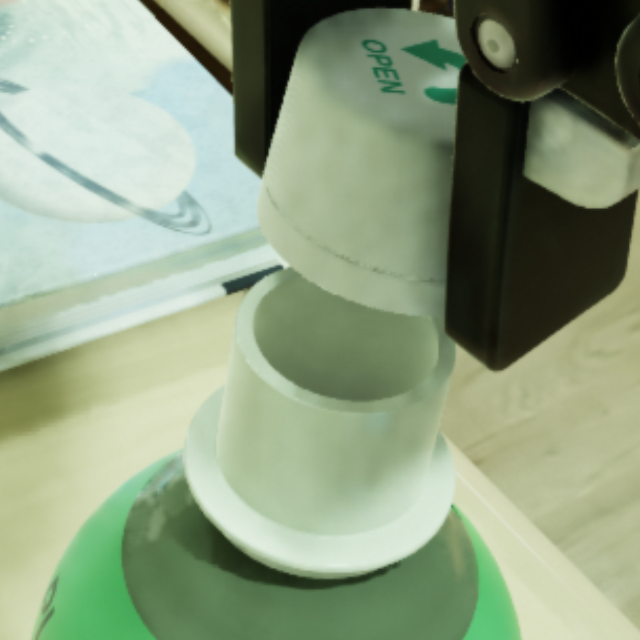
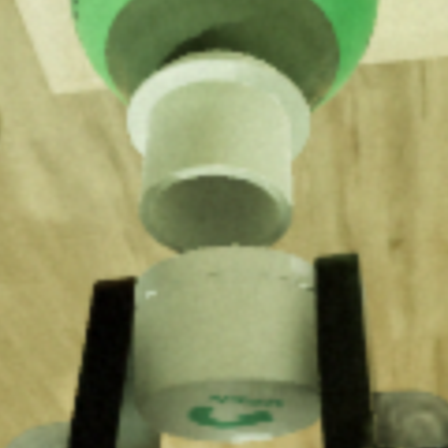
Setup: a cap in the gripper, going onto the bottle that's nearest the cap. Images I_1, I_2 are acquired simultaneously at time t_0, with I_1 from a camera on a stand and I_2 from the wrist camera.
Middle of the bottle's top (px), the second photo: [215, 217]
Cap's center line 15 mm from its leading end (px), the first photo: [423, 117]
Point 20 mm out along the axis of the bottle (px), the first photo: [375, 192]
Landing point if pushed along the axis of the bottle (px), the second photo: [231, 236]
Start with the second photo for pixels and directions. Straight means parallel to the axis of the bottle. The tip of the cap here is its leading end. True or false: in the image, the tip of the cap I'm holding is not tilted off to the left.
False
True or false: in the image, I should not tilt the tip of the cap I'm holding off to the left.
True
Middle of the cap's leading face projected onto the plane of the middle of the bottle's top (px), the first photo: [375, 308]
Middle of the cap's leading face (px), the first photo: [391, 232]
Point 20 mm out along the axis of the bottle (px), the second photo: [211, 322]
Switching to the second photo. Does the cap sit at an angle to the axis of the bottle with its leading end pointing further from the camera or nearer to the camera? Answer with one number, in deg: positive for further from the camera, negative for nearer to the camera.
-6
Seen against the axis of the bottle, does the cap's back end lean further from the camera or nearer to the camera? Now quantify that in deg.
6° further
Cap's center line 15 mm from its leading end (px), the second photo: [232, 379]
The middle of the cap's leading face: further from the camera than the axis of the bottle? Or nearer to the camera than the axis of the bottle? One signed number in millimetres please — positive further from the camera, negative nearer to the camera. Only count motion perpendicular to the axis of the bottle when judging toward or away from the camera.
+5.2
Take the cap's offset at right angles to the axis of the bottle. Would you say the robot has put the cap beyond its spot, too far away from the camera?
Yes
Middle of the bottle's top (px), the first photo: [346, 332]
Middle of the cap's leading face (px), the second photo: [230, 292]
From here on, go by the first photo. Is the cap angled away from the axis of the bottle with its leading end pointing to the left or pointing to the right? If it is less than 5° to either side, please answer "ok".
ok
